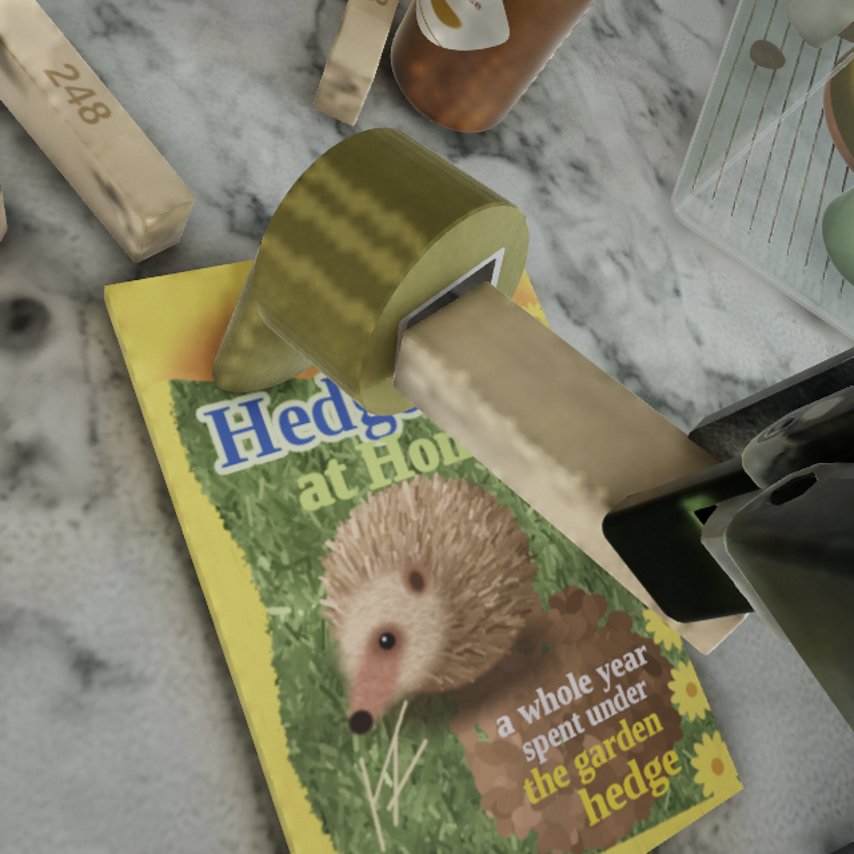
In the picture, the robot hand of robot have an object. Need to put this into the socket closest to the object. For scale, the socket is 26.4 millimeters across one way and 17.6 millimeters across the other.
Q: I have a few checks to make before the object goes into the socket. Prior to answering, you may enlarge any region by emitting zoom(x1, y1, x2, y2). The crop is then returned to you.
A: zoom(270, 170, 720, 620)
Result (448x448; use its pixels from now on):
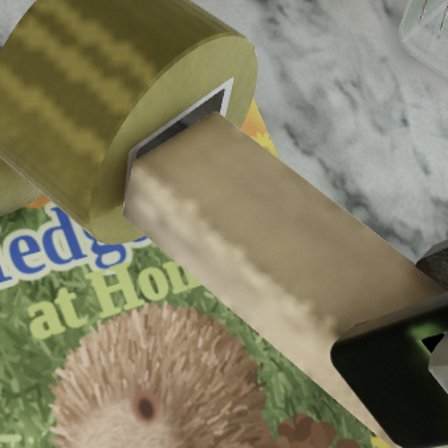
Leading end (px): [168, 162]
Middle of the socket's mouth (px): [178, 146]
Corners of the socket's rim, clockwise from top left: [137, 147], [225, 87], [212, 145], [130, 205]
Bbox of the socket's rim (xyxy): [130, 87, 225, 205]
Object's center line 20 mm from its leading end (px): [242, 219]
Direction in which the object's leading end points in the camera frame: [-0.71, -0.61, 0.35]
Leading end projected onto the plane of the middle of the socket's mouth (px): [159, 155]
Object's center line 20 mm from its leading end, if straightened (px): [242, 219]
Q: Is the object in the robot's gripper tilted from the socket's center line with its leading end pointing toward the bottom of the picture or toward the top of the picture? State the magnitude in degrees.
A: 0 degrees
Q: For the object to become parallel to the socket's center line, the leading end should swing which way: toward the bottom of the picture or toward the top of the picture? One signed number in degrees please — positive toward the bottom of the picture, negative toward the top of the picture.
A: 0
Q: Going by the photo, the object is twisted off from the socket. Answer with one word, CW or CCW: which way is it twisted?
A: CW
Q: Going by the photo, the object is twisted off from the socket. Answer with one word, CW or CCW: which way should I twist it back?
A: CCW
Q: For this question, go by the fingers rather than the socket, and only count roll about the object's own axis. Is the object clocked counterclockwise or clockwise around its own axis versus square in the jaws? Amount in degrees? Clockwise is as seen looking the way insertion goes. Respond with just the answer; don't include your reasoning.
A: 1 degree clockwise
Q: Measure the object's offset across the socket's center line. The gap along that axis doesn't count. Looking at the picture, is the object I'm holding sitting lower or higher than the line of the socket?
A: lower
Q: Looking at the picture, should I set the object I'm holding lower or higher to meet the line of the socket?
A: higher
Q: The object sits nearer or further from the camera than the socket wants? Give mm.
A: Nearer, 5 mm.
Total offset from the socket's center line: 6 mm
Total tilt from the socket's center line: 0 degrees
